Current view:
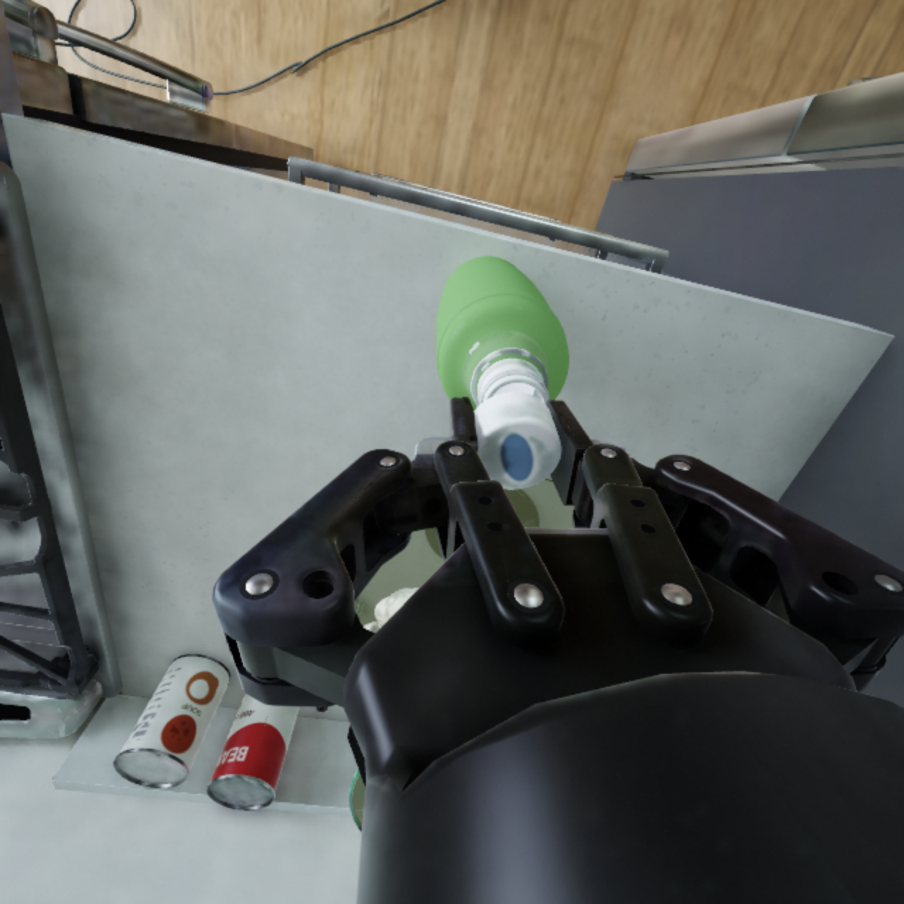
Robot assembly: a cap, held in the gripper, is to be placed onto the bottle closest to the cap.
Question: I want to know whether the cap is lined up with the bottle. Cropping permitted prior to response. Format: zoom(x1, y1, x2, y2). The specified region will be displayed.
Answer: zoom(420, 330, 580, 490)
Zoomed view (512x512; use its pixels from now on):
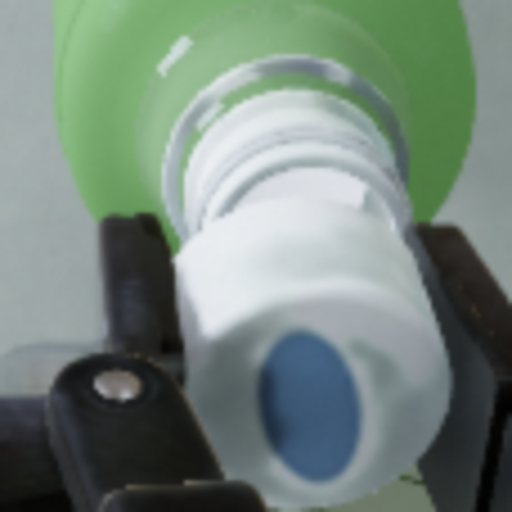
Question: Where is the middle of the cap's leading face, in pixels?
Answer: x=287, y=313
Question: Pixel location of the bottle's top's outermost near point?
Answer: x=281, y=157
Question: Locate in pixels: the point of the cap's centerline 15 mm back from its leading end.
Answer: x=307, y=397
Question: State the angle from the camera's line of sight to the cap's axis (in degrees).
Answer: 37 degrees
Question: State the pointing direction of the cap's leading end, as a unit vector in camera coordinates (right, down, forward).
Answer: [-0.04, -0.62, 0.78]
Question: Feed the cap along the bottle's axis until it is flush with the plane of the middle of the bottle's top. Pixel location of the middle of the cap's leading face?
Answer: x=268, y=241
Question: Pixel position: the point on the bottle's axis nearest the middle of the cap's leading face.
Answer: x=329, y=325
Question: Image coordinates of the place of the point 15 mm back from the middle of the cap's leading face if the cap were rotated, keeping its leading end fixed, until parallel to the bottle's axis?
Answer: x=304, y=379
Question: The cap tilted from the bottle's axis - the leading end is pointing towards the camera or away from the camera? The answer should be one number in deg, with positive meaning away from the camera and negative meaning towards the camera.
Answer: -9
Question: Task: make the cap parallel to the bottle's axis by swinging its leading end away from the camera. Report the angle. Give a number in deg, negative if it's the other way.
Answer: 9
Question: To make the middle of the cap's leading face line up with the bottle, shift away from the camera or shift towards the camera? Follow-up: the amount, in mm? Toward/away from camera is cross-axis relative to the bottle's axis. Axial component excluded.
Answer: away, 3.0 mm
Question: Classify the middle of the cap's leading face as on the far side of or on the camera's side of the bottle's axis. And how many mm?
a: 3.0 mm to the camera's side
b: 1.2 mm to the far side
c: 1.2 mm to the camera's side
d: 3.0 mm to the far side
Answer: a
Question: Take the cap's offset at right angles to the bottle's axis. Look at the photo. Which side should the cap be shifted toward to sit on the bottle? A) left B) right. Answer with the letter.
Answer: B
